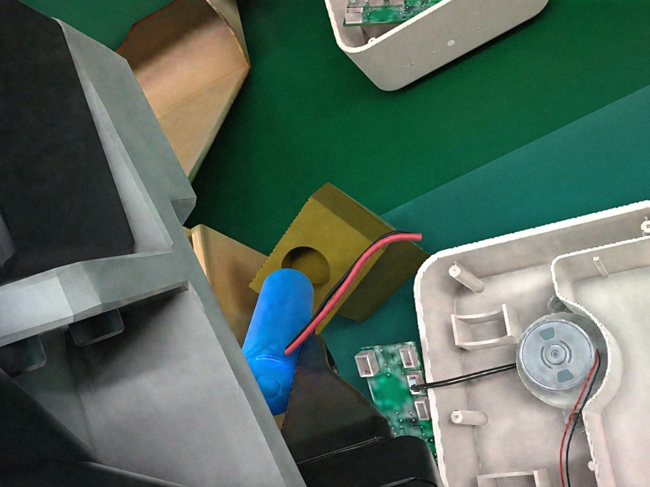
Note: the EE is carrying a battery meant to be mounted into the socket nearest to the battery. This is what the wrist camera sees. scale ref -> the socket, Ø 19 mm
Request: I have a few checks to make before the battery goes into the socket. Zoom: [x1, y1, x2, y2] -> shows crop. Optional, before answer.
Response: [170, 230, 370, 430]
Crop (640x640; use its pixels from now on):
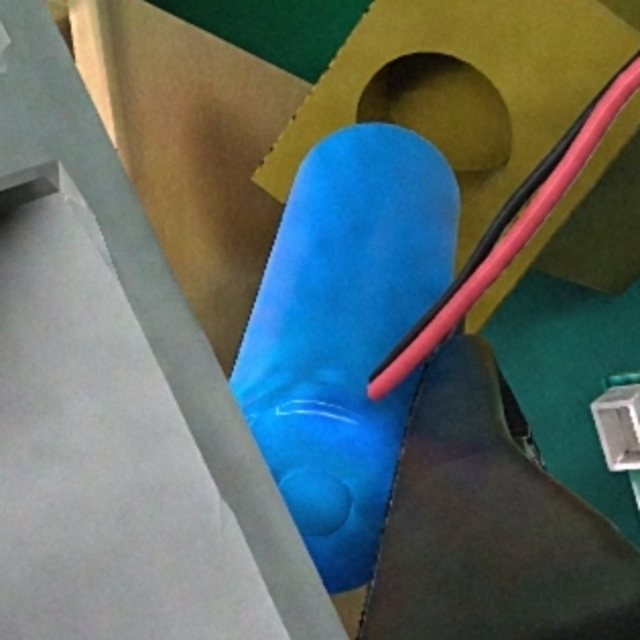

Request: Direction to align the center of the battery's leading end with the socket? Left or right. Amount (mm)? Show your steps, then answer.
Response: Leading end at (376, 198), socket at (433, 129)
Gap along the axis ≈ 18.1 mm
Pushed straight in, it lands at (425, 141)
Its miss has a component of 8.3 px left
Scale that way ≈ 8.25 px/mm
Offset = 8.3 / 8.25 = 1.0 mm
So: right, 1.0 mm

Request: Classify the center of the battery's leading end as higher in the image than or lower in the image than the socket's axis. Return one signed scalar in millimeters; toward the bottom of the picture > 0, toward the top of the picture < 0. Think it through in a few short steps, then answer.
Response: Leading end at (376, 198), socket at (433, 129)
Gap along the axis ≈ 18.1 mm
Pushed straight in, it lands at (425, 141)
Its miss has a component of 12.4 px toward the bottom of the picture
Scale that way ≈ 8.03 px/mm
Offset = 12.4 / 8.03 = 1.5 mm
So: 1.5

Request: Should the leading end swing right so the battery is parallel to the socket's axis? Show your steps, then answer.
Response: Leading end at (376, 198)
50 mm back along its center line: (331, 412)
If it were straight, that would be at (196, 410)
The difference has a component of 130.3 px right
At about 10.95 px/mm, that's 130.3 / 10.95 = 11.9 mm
Its back end leans asin(11.9 / 50) = 14° that way, so its leading end points left
So: yes
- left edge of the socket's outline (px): (355, 122)
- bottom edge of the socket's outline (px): (434, 205)
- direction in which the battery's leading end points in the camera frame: [0.02, -0.30, 0.95]
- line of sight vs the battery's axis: 22°
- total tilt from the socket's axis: 14°
